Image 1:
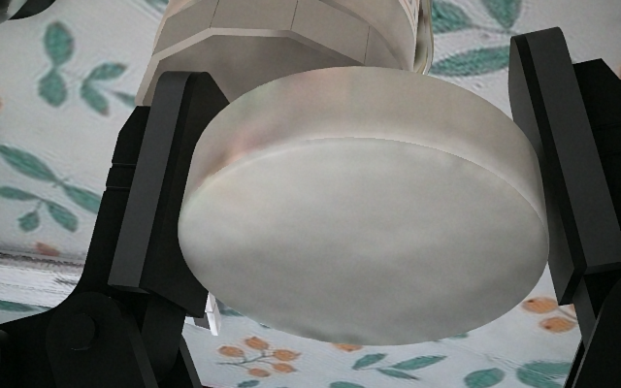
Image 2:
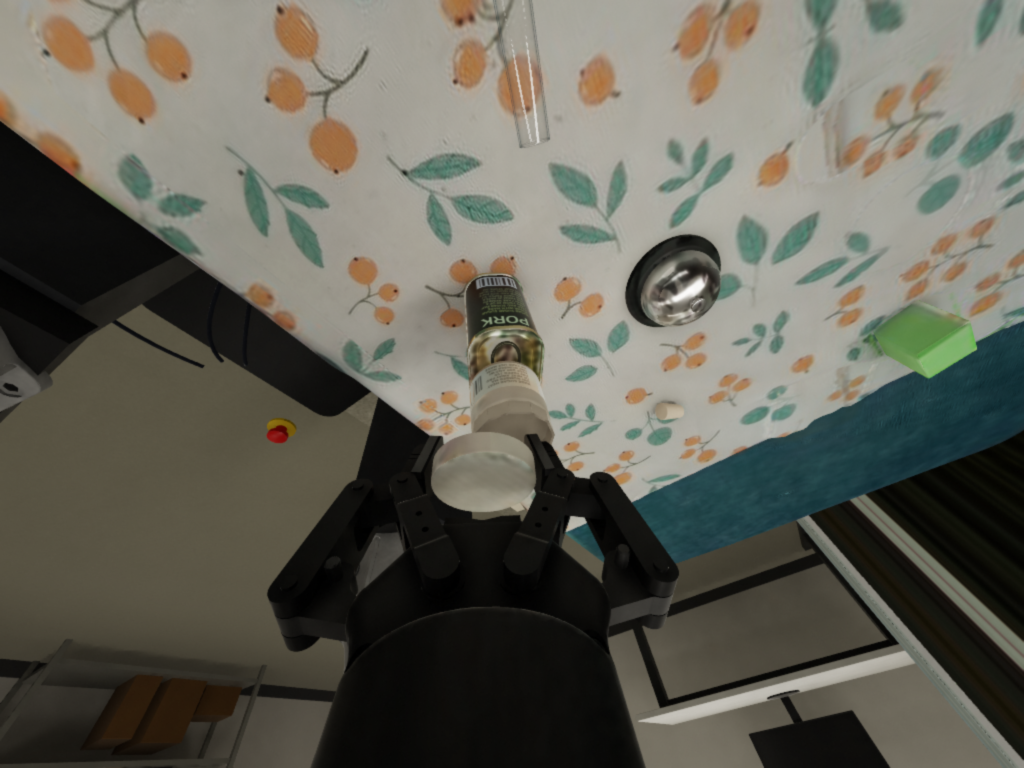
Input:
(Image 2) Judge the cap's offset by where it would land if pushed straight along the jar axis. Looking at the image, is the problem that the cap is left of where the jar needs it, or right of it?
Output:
It's left of it.
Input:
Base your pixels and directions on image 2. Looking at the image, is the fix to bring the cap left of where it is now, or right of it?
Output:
The fix is to bring it right.
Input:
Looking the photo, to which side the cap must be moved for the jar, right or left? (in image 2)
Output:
Right
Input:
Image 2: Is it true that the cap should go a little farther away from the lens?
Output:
Yes
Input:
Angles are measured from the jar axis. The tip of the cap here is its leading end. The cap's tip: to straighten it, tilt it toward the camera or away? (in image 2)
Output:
Away, by 2°.
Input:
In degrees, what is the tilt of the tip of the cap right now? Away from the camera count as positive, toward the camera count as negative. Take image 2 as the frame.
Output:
-2°
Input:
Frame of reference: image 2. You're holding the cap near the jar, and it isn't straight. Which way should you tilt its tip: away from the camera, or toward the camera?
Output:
away
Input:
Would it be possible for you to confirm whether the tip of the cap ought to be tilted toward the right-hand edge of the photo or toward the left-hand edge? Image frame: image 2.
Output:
It ought to be tilted toward the left-hand edge.
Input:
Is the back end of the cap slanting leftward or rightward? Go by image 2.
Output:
It slants leftward.
